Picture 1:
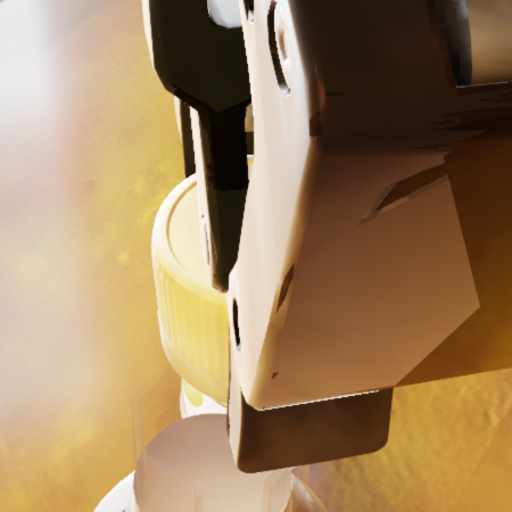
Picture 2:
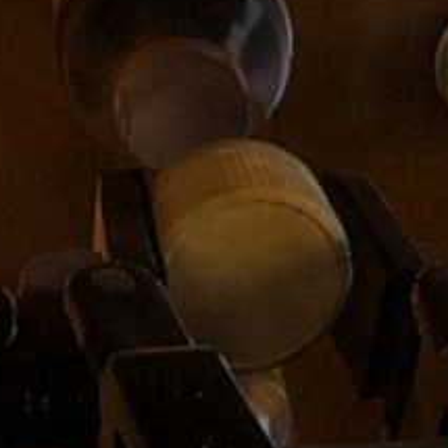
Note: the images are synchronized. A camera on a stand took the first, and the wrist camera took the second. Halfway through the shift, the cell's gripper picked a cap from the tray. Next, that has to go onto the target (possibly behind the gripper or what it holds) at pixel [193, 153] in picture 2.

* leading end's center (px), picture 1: [274, 321]
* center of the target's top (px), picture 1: [221, 415]
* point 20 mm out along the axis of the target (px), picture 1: [223, 329]
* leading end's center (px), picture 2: [231, 233]
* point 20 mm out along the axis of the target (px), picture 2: [202, 203]
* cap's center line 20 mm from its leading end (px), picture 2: [251, 288]
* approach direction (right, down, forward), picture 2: [0.05, -0.32, 0.95]
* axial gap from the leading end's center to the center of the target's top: 12 mm
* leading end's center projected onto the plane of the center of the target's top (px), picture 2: [224, 200]
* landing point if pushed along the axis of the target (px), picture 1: [271, 373]
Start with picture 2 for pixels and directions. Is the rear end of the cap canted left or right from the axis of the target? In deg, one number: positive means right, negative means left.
3
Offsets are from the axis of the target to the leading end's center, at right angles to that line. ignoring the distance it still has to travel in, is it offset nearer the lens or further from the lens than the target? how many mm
further from the lens, 10 mm
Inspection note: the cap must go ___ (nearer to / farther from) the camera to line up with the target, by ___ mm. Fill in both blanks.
Nearer to, 10 mm
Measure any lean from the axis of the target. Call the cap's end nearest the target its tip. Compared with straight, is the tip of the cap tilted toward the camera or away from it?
The tip is tilted 2° away from the camera.
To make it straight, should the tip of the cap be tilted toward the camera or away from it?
The tip should be tilted 2° toward the camera.
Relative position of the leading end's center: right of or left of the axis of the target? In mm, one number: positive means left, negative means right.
-4
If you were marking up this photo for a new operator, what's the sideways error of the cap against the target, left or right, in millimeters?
Right, 4 mm
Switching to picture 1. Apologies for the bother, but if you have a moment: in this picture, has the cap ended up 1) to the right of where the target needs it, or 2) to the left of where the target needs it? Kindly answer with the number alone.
1
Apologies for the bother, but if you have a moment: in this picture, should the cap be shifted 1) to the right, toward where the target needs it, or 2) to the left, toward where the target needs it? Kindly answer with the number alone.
2
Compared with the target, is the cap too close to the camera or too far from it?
Too far
